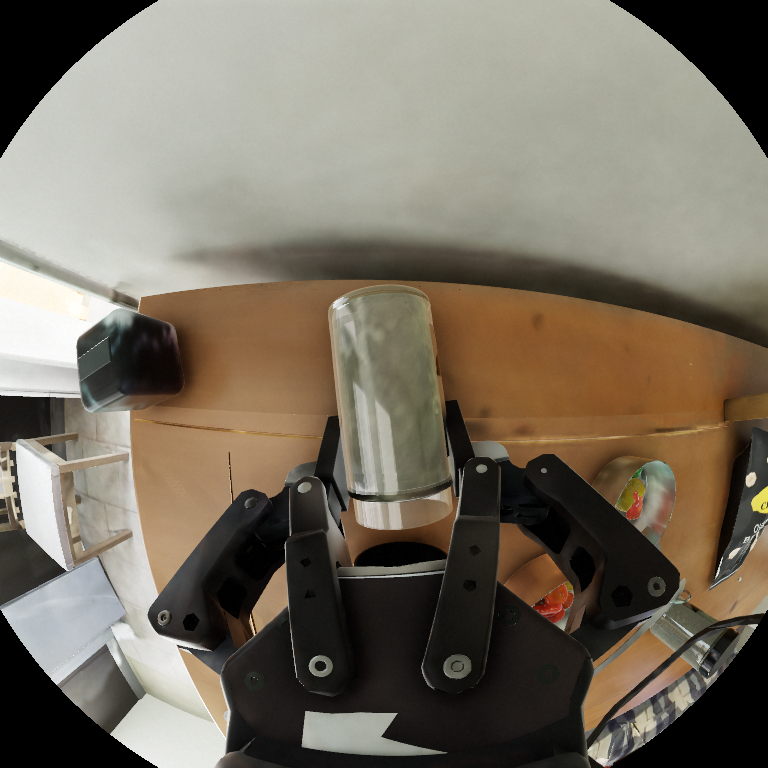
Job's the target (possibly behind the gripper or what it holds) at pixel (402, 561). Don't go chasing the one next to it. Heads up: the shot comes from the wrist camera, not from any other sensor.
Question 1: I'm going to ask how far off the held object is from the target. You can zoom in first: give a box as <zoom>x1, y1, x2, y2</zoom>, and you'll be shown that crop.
<zoom>230, 280, 650, 700</zoom>
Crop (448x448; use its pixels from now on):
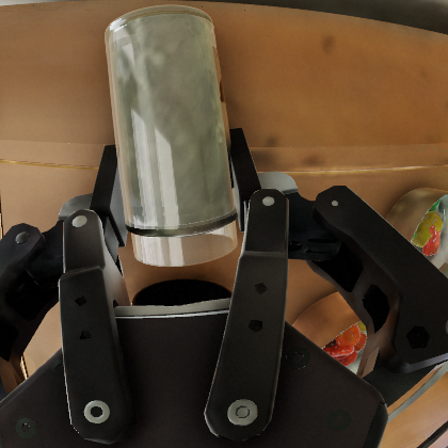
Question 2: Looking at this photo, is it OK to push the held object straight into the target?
No. Swing the held object's rear end 6° right and 3° toward the camera, pivoting on its leading end. Move the held object 1.0 mm left and 6.7 mm away from the camera. Then push it straight in.
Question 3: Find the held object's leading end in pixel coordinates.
(185, 247)
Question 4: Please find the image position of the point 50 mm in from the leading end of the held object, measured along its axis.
(170, 120)
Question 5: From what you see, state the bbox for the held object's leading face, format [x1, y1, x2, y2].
[134, 233, 237, 266]
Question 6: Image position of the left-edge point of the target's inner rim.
(134, 299)
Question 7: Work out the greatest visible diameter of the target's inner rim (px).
98 px
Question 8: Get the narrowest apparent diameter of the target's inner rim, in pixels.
47 px
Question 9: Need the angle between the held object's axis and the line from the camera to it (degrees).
72°
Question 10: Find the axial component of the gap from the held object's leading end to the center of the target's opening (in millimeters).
27.8 mm
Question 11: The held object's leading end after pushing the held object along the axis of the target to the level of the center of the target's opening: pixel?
(186, 307)
